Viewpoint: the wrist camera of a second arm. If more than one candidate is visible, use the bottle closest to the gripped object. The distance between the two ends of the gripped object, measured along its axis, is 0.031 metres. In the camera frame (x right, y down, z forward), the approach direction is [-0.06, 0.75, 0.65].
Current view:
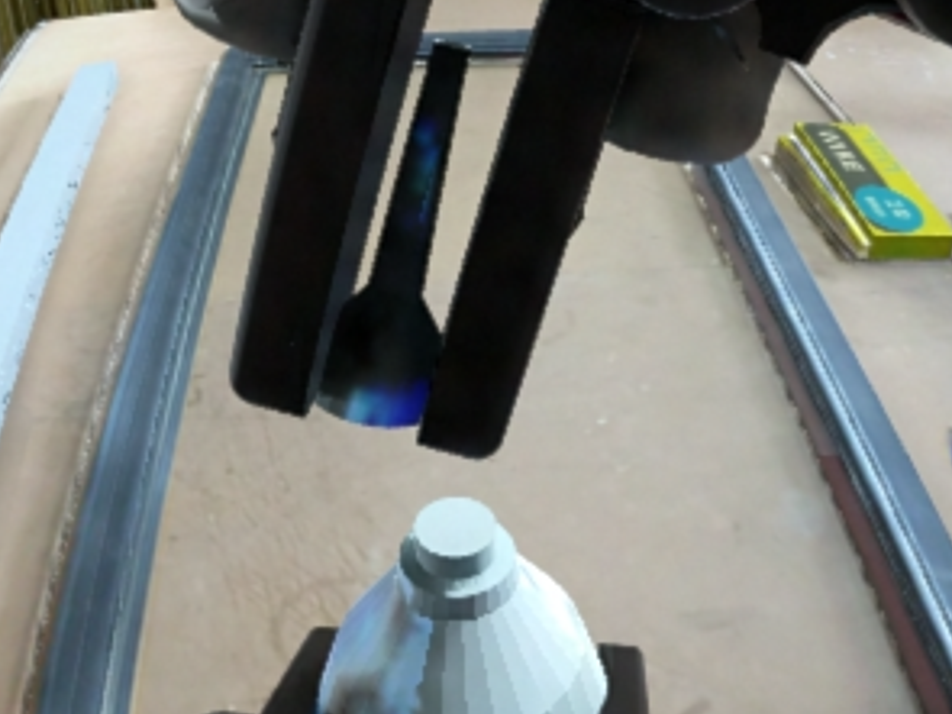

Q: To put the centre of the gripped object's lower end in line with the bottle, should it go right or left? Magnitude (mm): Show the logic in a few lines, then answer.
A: Lower end at [373, 390], bottle at [455, 526]
Gap along the axis ≈ 24.9 mm
Pushed straight on, it lands at [392, 577]
Its miss has a component of 66.9 px left
Scale that way ≈ 9.39 px/mm
Offset = 66.9 / 9.39 = 7.1 mm
Answer: 7.1 mm right
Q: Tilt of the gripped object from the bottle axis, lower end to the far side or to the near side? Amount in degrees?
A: 11° to the near side
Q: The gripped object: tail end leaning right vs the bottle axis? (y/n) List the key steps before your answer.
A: Lower end at [373, 390]
30 mm back along its center line: [447, 58]
If it were straight, that would be at [352, 72]
The difference has a component of 95.1 px right
At about 13.16 px/mm, that's 95.1 / 13.16 = 7.2 mm
Its tail end leans asin(7.2 / 30) = 14° that way, so its lower end points left
Answer: yes
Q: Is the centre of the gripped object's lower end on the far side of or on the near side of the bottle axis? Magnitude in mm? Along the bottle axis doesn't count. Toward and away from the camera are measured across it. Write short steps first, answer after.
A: Lower end at [373, 390], bottle at [455, 526]
Gap along the axis ≈ 24.9 mm
Pushed straight on, it lands at [392, 577]
Its miss has a component of 47.5 px to the near side
Scale that way ≈ 6.92 px/mm
Offset = 47.5 / 6.92 = 6.9 mm
Answer: 6.9 mm to the near side
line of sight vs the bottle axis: 44°
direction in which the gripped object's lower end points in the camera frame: [-0.27, 0.85, 0.45]
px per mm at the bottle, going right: 9.2
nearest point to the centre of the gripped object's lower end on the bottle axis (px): [449, 340]
